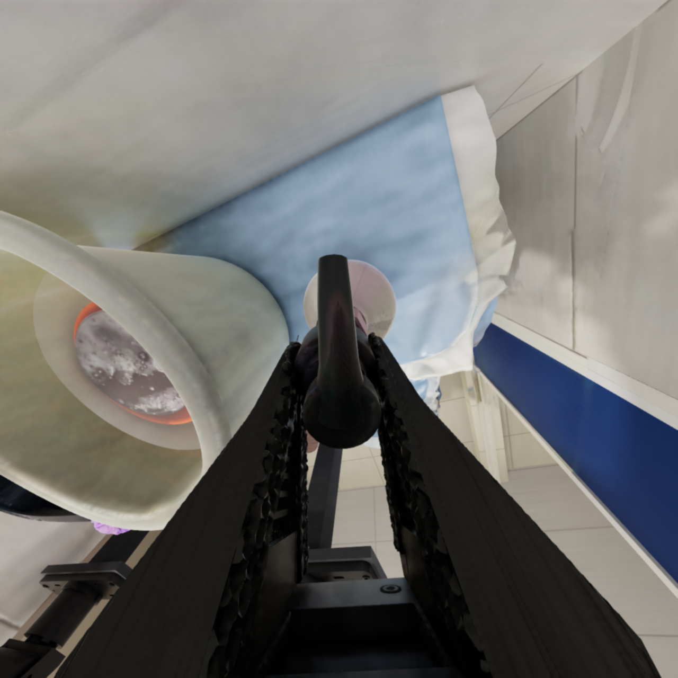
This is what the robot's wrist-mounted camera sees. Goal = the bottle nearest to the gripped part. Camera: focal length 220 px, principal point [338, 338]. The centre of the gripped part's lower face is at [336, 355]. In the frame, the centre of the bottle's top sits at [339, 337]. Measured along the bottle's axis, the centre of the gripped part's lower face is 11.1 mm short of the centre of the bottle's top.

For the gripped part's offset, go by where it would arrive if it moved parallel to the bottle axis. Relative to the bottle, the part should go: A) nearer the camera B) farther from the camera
A

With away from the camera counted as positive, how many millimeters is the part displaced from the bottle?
3.6 mm

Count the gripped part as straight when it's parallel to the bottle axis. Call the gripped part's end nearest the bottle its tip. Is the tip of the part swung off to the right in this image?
No.

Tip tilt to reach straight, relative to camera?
6° toward the camera.
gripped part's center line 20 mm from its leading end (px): [335, 378]
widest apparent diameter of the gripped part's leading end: 72 px
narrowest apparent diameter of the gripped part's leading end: 67 px
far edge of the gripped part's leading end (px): [327, 387]
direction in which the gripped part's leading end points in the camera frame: [-0.01, -0.31, 0.95]
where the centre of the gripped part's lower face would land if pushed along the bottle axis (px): [339, 345]
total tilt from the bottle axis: 8 deg
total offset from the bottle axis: 3.7 mm
